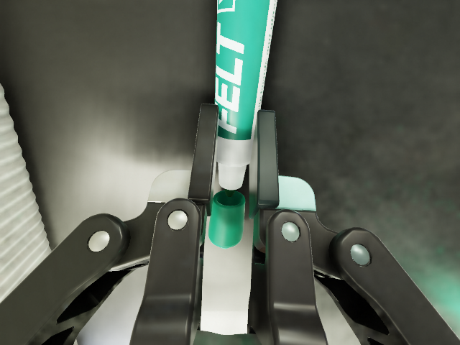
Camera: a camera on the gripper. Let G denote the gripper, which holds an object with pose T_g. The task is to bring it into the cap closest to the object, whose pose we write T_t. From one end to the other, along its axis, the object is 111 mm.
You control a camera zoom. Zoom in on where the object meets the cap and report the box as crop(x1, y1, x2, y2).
crop(140, 110, 280, 250)
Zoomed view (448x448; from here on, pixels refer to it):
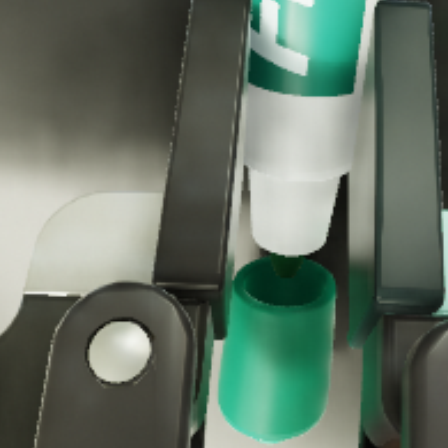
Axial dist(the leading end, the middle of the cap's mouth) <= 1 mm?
Yes
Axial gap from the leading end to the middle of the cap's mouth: 0.5 mm
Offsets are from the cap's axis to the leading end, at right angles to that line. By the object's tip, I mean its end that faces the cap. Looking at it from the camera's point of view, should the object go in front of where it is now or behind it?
front
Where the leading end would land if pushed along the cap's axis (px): (285, 275)
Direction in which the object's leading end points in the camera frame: [-0.07, 0.86, 0.50]
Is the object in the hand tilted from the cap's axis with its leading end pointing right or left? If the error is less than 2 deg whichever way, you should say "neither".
neither
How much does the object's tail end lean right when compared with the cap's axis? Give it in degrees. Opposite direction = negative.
0
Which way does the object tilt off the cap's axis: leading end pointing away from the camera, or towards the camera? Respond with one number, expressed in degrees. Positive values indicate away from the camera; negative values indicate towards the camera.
+5
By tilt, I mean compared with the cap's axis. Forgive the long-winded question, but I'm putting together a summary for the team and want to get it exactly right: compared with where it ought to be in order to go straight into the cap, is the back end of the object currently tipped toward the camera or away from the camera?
Toward
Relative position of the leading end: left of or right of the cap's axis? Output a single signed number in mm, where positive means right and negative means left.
-0.1
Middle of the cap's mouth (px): (285, 281)
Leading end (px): (285, 273)
